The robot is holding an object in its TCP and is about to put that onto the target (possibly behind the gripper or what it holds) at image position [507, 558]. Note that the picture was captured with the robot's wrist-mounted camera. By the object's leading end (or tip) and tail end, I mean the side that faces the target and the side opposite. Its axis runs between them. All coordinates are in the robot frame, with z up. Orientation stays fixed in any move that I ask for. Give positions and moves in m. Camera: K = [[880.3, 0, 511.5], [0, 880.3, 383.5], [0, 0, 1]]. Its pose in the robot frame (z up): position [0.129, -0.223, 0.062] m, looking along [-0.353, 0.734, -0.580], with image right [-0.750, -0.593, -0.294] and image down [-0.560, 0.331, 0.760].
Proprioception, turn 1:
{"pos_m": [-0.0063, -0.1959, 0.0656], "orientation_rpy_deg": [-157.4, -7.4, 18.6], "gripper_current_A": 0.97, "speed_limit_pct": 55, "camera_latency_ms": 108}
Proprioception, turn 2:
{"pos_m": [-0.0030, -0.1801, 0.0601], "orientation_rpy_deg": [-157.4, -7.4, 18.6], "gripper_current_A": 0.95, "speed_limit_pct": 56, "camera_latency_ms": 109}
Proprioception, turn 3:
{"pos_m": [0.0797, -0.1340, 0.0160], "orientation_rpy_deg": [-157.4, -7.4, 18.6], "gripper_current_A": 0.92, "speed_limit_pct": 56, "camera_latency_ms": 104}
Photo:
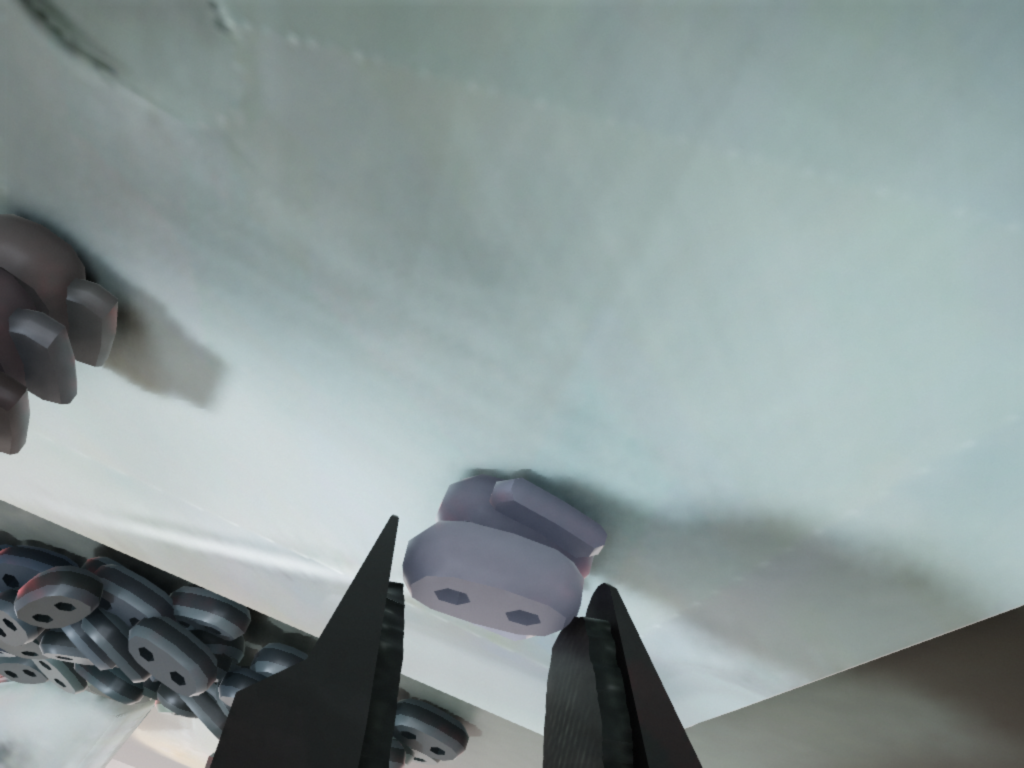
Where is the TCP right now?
[0.0797, -0.1340, 0.0160]
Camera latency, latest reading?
104 ms
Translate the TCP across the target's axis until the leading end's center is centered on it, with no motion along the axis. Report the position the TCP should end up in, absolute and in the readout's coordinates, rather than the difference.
[0.0754, -0.1290, 0.0160]
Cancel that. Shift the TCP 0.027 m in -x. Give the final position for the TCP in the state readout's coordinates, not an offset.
[0.0527, -0.1340, 0.0160]
